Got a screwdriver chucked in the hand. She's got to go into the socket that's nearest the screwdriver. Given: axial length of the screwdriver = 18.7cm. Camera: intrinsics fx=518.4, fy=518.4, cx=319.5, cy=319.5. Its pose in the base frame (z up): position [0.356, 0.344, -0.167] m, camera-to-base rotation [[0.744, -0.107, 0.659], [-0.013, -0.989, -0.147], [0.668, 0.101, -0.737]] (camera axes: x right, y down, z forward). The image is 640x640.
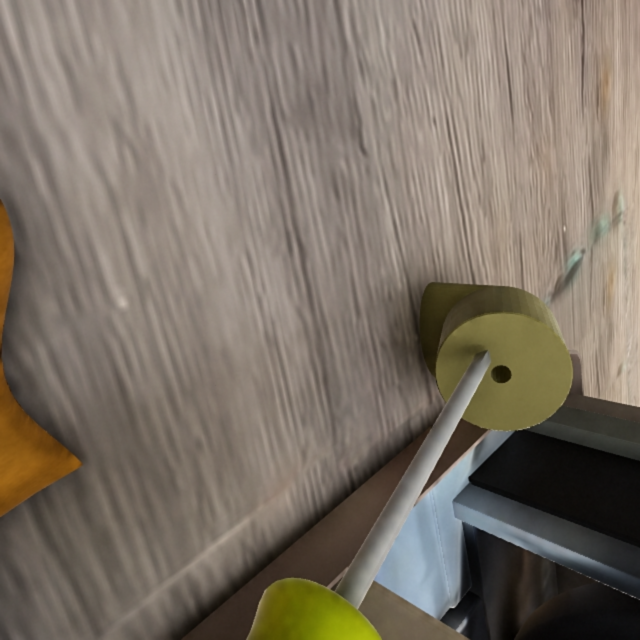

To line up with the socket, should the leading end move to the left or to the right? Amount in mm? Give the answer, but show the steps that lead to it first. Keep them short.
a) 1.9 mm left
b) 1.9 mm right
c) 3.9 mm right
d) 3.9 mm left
Leading end at (487, 351), socket at (501, 374)
Gap along the axis ≈ 1.2 mm
Pushed straight in, it lands at (487, 350)
Its miss has a component of 13.0 px to the left
Scale that way ≈ 3.35 px/mm
Offset = 13.0 / 3.35 = 3.9 mm
Final answer: c
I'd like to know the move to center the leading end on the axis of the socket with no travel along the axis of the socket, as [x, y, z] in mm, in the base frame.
[3.6, -7.9, 3.1]
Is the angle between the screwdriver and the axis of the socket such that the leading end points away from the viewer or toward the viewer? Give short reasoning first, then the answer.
Leading end at (487, 351)
50 mm back along its center line: (431, 451)
If it were straight, that would be at (488, 435)
The difference has a component of 23.1 px away from the viewer
At about 3.79 px/mm, that's 23.1 / 3.79 = 6.1 mm
Its back end leans asin(6.1 / 50) = 7° that way, so its leading end points toward the viewer
Final answer: toward
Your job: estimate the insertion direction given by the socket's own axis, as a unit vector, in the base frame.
[0.84, 0.18, -0.51]
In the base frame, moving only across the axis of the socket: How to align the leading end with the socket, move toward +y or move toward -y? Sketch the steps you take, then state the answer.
Move to the right ≈ 3.9 mm, along [0.50, 0.07, 0.86]
Move away from the viewer ≈ 8.3 mm, along [0.19, -0.98, -0.03]
y: 3.9 × 0.07 + 8.3 × -0.98 = -7.9 mm
Final answer: -y
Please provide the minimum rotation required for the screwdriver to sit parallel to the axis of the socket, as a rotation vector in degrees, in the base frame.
[-7, 15, -6]
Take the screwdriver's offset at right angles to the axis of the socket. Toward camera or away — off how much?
8.3 mm toward the camera.
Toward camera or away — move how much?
8.3 mm away from the camera.
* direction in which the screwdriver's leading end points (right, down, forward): [0.51, -0.43, 0.74]
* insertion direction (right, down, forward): [0.29, -0.32, 0.90]
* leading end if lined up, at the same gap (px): (501, 375)
